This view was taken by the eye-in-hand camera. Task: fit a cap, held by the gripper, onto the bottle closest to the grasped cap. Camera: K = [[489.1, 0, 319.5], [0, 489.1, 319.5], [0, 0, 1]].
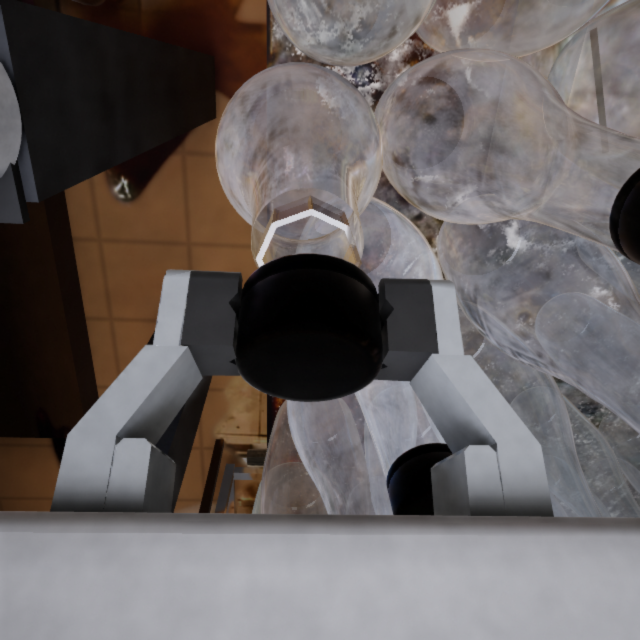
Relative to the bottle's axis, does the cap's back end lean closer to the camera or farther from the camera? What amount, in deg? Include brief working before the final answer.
If it were straight, the cap would be seen about 24° from end-on
It's seen about 50° from end-on
Its back end leans 50 - 24 = 26° farther from the camera, so its leading end points closer to the camera
=> 26° farther

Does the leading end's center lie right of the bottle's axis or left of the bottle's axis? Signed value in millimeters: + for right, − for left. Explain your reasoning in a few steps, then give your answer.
Leading end at (309, 301), bottle at (309, 261)
Gap along the axis ≈ 9.5 mm
Pushed straight on, it lands at (308, 285)
Its miss has a component of 1.9 px left
Scale that way ≈ 4.23 px/mm
Offset = 1.9 / 4.23 = 0.4 mm
=> -0.4

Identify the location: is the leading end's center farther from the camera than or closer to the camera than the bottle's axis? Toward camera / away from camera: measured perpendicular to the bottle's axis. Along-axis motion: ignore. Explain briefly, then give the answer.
Leading end at (309, 301), bottle at (309, 261)
Gap along the axis ≈ 9.5 mm
Pushed straight on, it lands at (308, 285)
Its miss has a component of 24.0 px farther from the camera
Scale that way ≈ 3.98 px/mm
Offset = 24.0 / 3.98 = 6.0 mm
=> farther
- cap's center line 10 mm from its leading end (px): (309, 338)
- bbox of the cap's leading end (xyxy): [241, 252, 377, 340]
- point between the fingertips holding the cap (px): (310, 282)
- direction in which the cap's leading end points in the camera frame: [-0.01, -0.79, 0.62]
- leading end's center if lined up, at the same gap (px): (310, 275)
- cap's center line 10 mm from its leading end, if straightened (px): (310, 321)
